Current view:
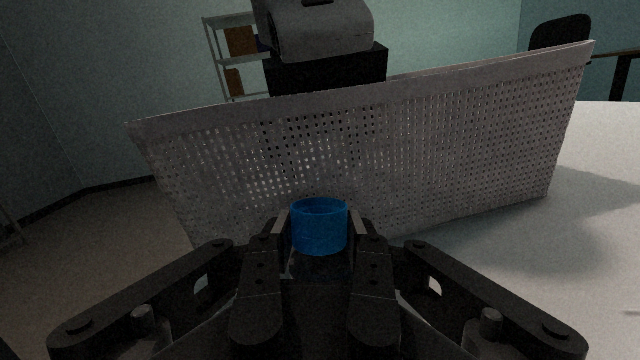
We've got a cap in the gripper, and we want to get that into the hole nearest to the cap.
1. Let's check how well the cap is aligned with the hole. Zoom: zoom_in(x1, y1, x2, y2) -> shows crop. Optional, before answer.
zoom_in(220, 150, 380, 310)
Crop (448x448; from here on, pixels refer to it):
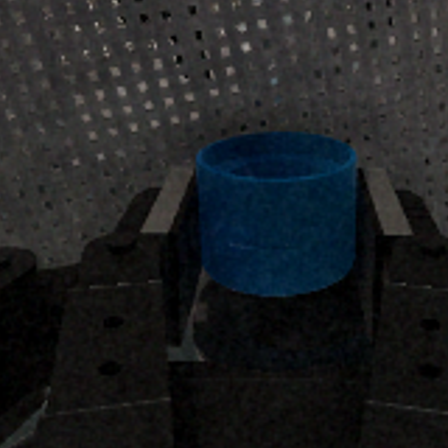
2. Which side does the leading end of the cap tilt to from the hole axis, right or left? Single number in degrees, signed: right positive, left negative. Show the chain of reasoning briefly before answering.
Leading end at (279, 261)
20 mm back along its center line: (277, 173)
If it were straight, that would be at (263, 180)
The difference has a component of 15.5 px right
At about 4.79 px/mm, that's 15.5 / 4.79 = 3.2 mm
Its top leans asin(3.2 / 20) = 9° that way, so its leading end points left
Answer: -9
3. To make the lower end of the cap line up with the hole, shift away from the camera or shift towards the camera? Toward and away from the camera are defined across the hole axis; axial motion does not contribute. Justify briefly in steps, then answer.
Leading end at (279, 261), hole at (312, 295)
Gap along the axis ≈ 13.3 mm
Pushed straight in, it lands at (289, 310)
Its miss has a component of 10.4 px towards the camera
Scale that way ≈ 2.86 px/mm
Offset = 10.4 / 2.86 = 3.6 mm
Answer: Away
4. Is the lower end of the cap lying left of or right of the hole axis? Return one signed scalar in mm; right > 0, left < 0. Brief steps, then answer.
Leading end at (279, 261), hole at (312, 295)
Gap along the axis ≈ 13.3 mm
Pushed straight in, it lands at (289, 310)
Its miss has a component of 25.8 px left
Scale that way ≈ 4.43 px/mm
Offset = 25.8 / 4.43 = 5.8 mm
Answer: -5.8
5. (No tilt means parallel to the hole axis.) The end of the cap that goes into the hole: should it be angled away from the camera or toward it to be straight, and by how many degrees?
Away from the camera, 9°
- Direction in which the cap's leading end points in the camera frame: [0.02, 0.98, 0.20]
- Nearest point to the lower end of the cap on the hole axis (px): (303, 246)
